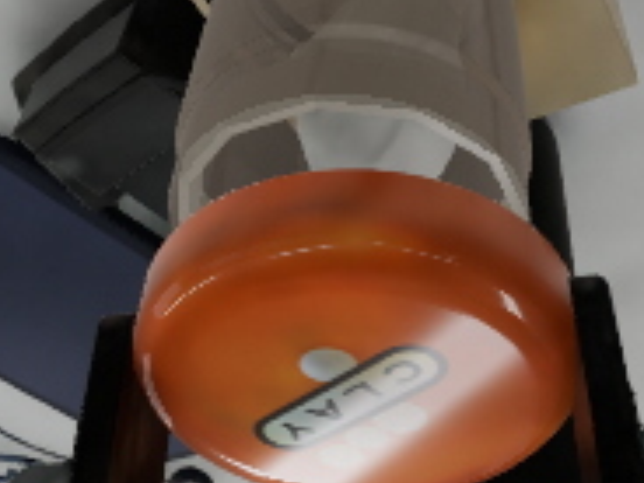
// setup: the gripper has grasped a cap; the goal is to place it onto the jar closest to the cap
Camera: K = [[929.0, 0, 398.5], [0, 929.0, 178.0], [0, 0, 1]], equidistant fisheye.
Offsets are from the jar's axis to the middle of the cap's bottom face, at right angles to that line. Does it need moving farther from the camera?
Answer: Yes.
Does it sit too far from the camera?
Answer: No.
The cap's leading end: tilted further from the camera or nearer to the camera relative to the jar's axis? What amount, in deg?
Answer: 5° further
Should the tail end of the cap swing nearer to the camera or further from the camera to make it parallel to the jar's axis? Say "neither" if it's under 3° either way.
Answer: Further
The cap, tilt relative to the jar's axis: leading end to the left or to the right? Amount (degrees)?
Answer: 1° left
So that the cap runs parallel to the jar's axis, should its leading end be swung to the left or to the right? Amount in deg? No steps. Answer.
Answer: 1° right
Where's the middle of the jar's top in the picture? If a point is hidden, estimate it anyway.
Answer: (349, 231)
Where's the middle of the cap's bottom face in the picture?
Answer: (359, 329)
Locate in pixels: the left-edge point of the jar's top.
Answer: (176, 219)
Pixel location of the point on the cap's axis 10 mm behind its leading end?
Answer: (357, 377)
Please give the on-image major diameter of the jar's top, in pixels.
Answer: 347
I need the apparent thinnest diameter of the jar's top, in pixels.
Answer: 223
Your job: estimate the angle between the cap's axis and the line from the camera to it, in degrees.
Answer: 51
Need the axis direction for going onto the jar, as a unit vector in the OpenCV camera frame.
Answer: [0.02, -0.73, 0.68]
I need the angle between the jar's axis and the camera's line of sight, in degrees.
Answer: 50
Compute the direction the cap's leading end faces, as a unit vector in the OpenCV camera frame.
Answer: [0.00, -0.67, 0.74]
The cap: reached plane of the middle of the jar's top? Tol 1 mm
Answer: No
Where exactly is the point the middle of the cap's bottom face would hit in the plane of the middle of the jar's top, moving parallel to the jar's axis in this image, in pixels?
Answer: (365, 222)
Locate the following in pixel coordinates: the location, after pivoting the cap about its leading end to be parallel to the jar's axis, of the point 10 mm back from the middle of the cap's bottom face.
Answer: (356, 380)
